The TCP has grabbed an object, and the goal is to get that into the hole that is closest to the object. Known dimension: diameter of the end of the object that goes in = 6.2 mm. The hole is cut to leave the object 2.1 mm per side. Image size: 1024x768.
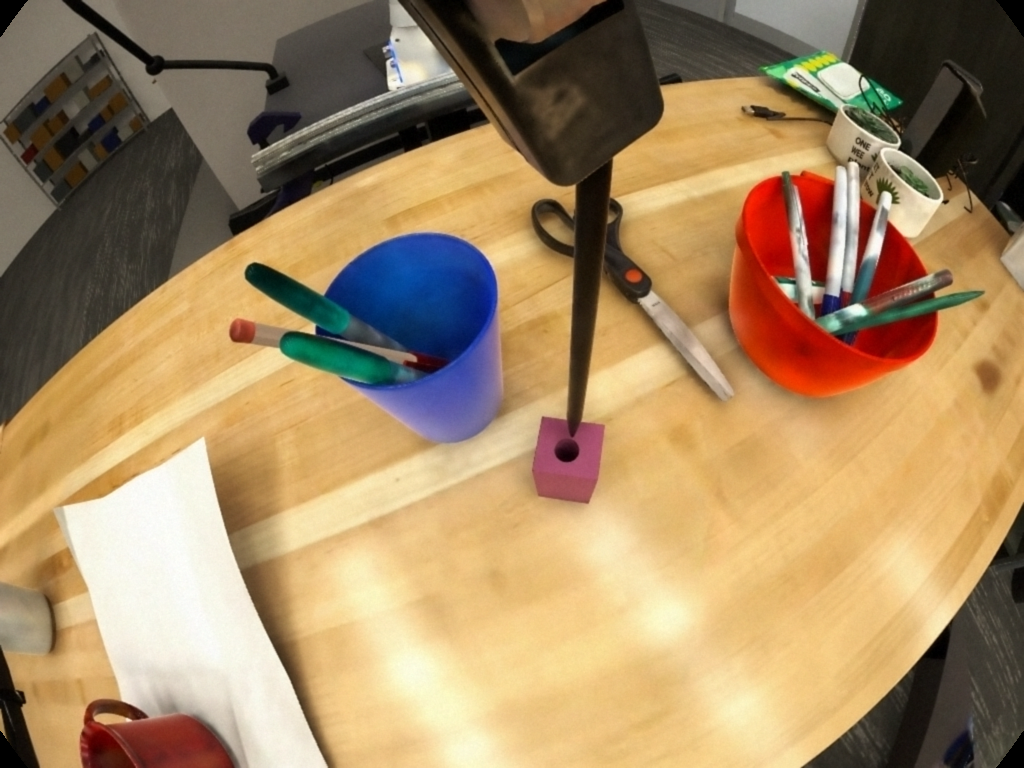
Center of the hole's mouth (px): (566, 450)
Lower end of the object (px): (572, 435)
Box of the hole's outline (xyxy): [554, 438, 579, 462]
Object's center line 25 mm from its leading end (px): (575, 412)
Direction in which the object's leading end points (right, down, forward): [0.09, 0.45, 0.89]
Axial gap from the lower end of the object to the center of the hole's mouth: 1 mm
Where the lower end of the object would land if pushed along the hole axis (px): (572, 436)

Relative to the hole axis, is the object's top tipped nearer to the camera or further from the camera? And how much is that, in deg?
1.4° further

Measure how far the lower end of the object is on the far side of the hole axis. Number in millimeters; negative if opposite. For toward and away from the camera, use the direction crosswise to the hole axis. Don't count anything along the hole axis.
+6

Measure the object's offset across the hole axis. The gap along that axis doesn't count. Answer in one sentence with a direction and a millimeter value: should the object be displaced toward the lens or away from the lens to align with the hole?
It should be displaced 6 mm toward the lens.

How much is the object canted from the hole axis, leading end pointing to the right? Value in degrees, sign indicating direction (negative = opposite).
-0.8
